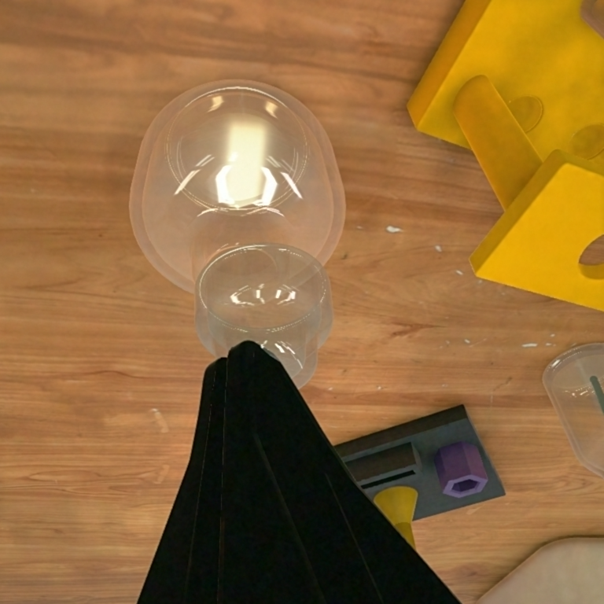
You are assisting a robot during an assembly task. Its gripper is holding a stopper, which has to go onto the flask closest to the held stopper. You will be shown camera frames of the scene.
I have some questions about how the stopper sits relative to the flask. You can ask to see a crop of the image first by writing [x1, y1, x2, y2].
[110, 120, 370, 380]
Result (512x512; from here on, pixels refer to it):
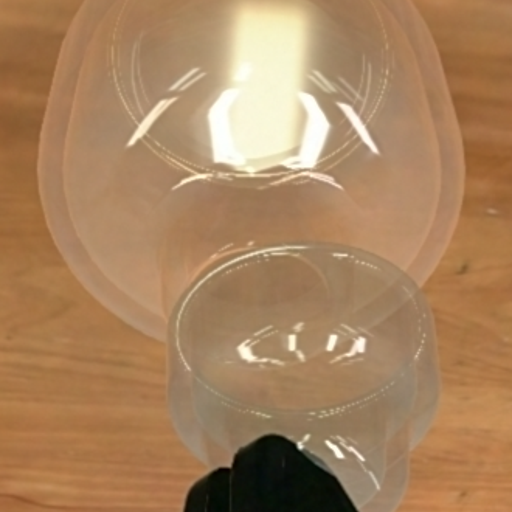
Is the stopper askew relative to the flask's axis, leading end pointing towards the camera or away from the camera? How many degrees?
Towards, 3 degrees
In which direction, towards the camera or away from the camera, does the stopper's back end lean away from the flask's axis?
Away
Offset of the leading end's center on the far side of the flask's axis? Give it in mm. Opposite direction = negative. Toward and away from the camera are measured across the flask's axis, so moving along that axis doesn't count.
-8
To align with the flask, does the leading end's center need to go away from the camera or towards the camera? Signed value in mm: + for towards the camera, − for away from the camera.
-8
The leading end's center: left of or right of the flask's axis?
Right
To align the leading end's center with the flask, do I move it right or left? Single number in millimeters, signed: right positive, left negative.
-6
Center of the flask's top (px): [259, 310]
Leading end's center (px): [301, 335]
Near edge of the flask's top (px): [254, 238]
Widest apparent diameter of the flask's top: 186 px
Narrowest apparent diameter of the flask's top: 134 px
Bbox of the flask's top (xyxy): [165, 238, 350, 374]
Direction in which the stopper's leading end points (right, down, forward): [-0.09, -0.75, 0.66]
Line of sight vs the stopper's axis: 47 degrees
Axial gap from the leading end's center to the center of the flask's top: 14 mm
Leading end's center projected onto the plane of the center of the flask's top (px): [297, 269]
